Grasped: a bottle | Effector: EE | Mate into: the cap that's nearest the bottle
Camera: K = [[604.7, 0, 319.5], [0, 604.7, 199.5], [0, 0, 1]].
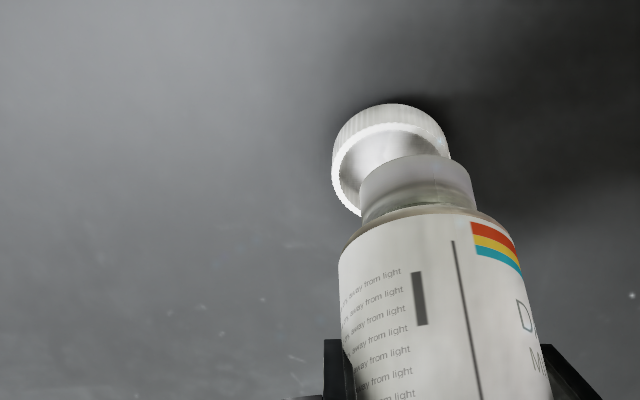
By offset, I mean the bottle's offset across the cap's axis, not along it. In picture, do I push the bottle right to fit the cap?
No

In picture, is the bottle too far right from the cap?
Yes

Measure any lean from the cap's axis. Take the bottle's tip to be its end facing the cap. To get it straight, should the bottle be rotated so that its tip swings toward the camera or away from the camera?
Away from the camera
